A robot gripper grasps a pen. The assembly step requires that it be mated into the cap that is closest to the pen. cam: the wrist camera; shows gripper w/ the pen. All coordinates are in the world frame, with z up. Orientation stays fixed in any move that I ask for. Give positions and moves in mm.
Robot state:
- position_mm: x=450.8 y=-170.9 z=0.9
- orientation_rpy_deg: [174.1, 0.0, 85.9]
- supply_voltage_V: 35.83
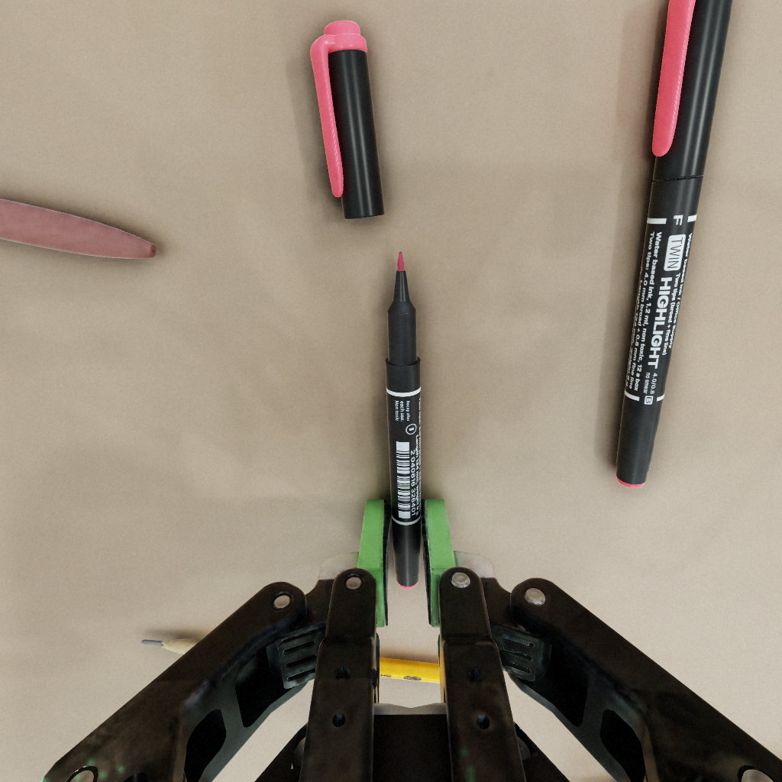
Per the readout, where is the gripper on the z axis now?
0.9
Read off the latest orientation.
[174.1, 0.0, 85.9]
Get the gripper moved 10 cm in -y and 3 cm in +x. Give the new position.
x=480.8 y=-270.9 z=0.9
